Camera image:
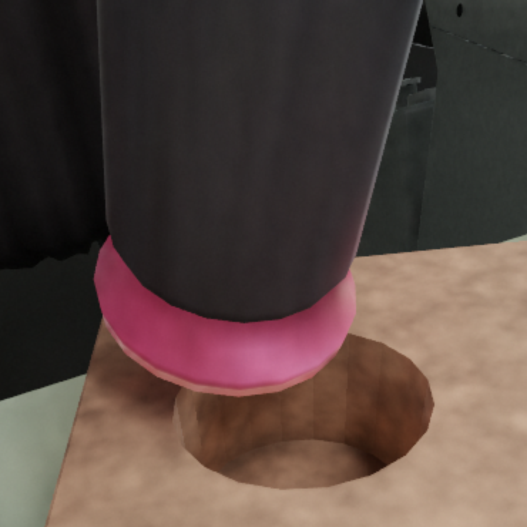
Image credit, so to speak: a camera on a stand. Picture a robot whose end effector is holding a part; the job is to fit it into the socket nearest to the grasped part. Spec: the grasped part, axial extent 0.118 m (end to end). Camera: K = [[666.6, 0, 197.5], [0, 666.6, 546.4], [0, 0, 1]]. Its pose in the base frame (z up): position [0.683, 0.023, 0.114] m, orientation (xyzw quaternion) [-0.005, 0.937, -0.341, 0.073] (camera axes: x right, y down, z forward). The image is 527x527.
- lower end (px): (224, 300)
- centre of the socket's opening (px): (299, 400)
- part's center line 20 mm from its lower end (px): (243, 184)
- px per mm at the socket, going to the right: 6.2
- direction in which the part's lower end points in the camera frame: [-0.09, 0.45, 0.89]
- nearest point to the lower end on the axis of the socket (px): (297, 329)
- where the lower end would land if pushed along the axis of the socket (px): (232, 369)

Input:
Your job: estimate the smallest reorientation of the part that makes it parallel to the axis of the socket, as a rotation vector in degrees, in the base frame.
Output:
[13, 13, 0]

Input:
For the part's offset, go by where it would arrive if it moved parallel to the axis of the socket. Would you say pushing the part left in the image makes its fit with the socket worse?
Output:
Yes

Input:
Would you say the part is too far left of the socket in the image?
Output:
Yes

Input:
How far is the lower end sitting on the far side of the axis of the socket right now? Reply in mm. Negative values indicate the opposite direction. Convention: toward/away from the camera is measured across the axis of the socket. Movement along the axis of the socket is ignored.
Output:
10.6

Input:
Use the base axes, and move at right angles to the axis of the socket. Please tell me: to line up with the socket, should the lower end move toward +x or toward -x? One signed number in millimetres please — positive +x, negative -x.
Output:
-11.2

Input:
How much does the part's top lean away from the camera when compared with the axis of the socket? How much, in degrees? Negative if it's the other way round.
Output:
-14

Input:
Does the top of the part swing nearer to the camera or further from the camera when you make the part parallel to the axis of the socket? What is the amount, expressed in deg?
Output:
14° further

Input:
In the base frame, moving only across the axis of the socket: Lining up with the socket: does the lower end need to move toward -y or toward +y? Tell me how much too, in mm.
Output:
10.2 mm +y

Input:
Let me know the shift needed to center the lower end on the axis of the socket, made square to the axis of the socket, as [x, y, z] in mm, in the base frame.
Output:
[-11.2, 10.2, 0.0]

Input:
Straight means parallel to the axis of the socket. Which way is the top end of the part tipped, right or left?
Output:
It's tipped right.

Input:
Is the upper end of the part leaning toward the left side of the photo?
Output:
No
